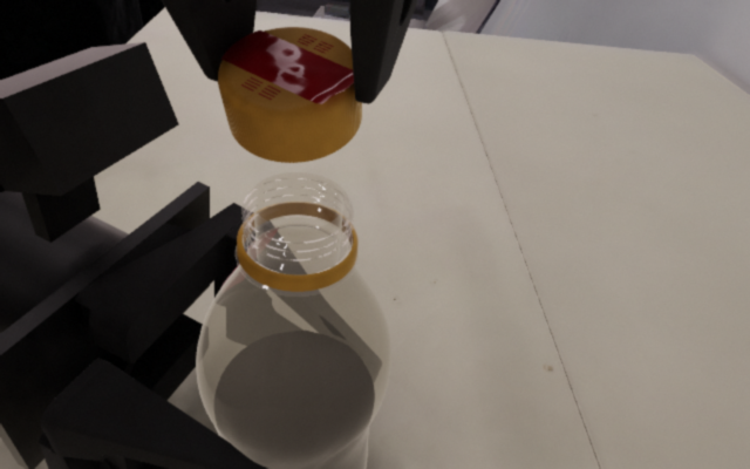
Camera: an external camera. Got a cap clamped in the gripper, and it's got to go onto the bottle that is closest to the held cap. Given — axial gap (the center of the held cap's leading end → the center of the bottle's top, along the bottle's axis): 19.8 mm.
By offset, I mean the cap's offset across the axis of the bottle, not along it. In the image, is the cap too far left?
Yes

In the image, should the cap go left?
No

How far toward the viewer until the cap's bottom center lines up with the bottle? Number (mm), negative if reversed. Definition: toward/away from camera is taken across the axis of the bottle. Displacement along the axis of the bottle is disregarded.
5.5

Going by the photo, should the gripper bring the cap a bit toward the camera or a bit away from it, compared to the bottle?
A bit toward the camera, 5.5 mm.

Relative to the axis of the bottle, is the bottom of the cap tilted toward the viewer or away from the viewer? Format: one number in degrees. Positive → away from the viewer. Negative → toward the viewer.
14.5

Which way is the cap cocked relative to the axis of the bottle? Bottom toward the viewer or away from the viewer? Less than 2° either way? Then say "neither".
away

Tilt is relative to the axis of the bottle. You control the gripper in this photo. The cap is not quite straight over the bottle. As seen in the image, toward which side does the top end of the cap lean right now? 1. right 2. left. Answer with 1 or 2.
2

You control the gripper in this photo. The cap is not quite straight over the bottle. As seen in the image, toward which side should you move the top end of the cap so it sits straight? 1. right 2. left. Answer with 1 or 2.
1
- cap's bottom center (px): (296, 114)
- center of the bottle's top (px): (299, 199)
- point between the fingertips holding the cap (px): (299, 81)
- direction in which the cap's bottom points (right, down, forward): [-0.02, 0.57, 0.82]
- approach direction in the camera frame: [-0.10, 0.76, 0.64]
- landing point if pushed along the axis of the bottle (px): (296, 186)
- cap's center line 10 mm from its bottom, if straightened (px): (296, 70)
